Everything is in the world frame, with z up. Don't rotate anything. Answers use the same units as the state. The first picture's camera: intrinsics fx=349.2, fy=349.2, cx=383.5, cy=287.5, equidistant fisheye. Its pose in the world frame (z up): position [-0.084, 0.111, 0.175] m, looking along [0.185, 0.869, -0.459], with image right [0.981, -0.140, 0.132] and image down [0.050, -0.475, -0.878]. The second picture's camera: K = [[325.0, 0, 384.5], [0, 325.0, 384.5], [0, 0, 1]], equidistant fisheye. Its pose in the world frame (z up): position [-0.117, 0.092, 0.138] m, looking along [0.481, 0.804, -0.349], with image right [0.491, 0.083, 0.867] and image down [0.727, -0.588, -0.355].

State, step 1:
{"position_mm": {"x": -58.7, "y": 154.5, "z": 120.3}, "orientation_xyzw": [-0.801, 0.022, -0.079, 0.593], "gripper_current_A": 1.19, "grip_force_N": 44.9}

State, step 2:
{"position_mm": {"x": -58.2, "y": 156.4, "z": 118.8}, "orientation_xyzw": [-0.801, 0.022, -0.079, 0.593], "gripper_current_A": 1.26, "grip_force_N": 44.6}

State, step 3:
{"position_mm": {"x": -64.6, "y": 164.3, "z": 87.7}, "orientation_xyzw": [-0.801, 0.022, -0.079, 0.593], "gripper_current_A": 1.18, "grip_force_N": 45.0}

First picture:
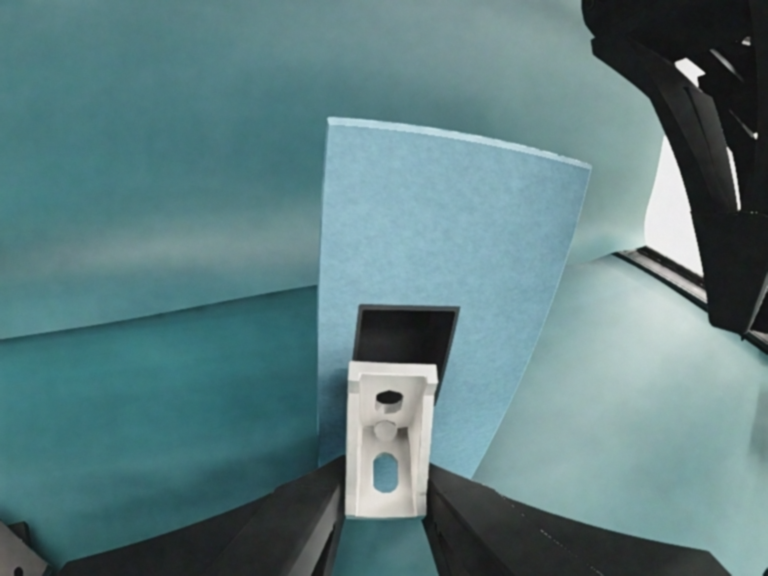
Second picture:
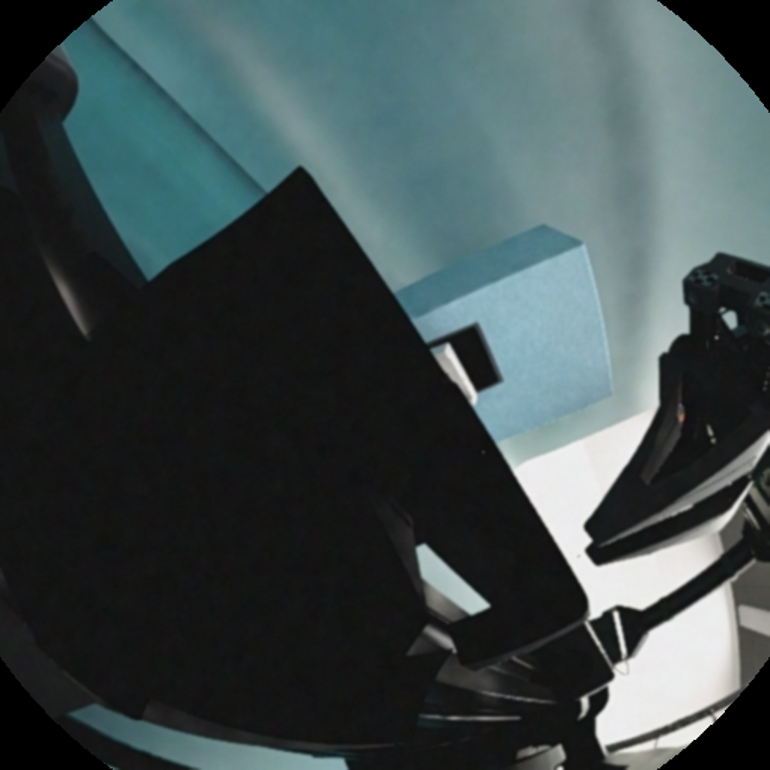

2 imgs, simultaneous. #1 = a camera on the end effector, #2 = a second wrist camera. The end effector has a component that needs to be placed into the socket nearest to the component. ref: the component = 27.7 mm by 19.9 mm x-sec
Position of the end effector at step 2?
{"x": -58.2, "y": 156.4, "z": 118.8}
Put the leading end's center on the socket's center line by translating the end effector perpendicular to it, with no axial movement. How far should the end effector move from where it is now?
{"x": 3.6, "y": 0.0, "z": 5.5}
